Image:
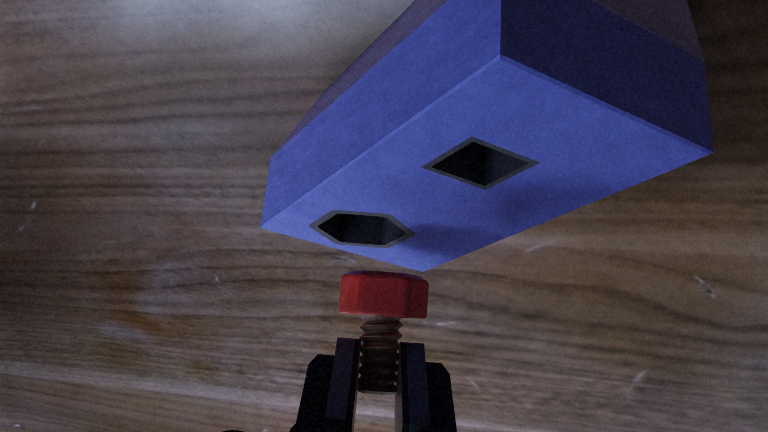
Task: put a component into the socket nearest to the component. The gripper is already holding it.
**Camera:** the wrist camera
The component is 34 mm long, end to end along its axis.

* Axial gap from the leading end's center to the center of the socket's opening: 14.1 mm
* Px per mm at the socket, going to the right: 3.4
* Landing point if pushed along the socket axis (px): (389, 227)
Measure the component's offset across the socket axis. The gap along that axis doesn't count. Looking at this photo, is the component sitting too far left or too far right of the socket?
It's sitting too far right.
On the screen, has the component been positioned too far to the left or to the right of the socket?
It has been positioned too far to the right.
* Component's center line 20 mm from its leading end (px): (380, 344)
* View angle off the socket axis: 68.8°
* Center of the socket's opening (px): (361, 230)
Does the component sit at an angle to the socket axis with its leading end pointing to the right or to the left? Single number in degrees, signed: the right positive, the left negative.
-0.4
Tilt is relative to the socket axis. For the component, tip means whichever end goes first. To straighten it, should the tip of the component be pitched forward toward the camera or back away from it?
The tip should be pitched back away from the camera.
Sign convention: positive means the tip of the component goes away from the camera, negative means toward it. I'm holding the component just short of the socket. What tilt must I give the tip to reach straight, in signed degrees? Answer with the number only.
14.5
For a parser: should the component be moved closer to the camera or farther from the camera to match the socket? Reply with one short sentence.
It should be moved farther from the camera.
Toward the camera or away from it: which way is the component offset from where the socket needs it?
Toward
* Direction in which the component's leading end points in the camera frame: [0.08, -0.99, 0.14]
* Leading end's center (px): (385, 273)
